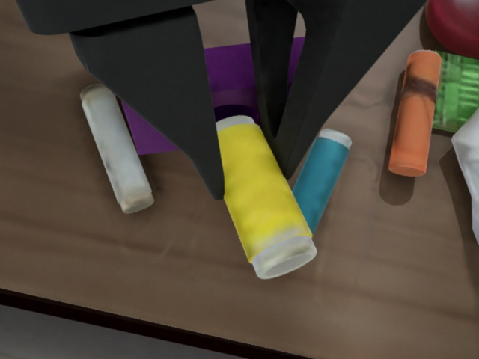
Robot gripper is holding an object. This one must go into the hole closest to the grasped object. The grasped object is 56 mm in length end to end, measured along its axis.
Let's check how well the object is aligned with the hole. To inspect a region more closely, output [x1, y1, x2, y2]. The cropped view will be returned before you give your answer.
[140, 100, 360, 320]
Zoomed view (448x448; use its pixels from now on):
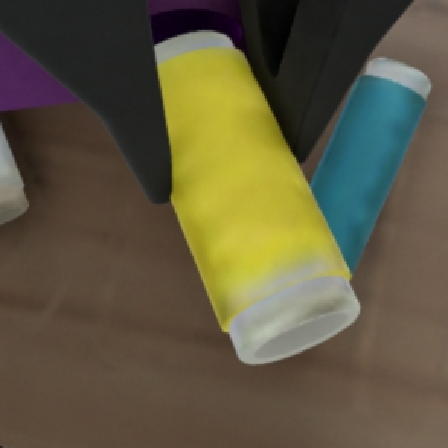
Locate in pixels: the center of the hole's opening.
[180, 39]
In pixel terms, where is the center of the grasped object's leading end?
[178, 55]
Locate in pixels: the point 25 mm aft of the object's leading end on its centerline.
[229, 165]
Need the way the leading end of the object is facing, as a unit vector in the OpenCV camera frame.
[-0.33, -0.76, 0.56]
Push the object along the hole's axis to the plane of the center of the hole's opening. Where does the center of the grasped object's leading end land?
[176, 39]
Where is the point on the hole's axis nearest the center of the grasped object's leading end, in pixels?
[183, 55]
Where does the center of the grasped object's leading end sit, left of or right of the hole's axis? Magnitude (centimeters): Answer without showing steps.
0.1 cm left
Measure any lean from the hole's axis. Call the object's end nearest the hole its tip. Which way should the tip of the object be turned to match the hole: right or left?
Right
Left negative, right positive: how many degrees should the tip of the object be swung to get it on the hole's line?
12°
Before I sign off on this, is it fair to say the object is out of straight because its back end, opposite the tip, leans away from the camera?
Yes
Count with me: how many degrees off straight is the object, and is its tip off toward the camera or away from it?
8 degrees, toward the camera.
